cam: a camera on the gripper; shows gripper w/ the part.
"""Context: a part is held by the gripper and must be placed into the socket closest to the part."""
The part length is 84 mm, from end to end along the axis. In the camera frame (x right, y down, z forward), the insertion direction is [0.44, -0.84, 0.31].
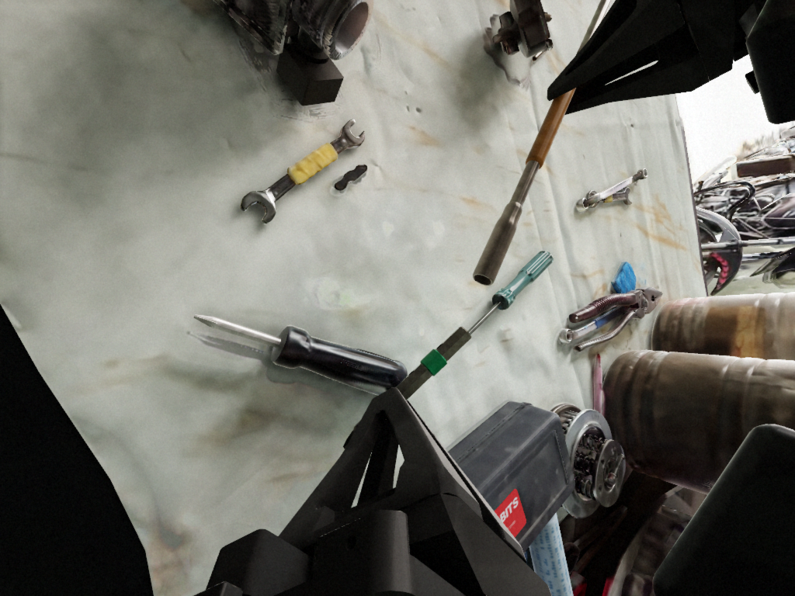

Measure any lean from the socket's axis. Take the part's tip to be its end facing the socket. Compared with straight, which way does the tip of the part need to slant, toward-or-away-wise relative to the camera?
Away from the camera

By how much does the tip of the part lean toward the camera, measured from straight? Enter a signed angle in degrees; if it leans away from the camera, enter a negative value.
4°

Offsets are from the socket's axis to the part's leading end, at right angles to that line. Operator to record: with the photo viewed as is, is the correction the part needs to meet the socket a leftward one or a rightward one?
Leftward

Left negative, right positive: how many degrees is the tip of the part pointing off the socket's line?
22°

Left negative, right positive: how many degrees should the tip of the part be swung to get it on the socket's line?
-22°
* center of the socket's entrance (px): (482, 279)
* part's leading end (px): (465, 331)
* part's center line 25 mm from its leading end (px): (431, 364)
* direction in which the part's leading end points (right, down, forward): [0.74, -0.66, 0.15]
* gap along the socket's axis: 31.5 mm
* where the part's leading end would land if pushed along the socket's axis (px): (487, 281)
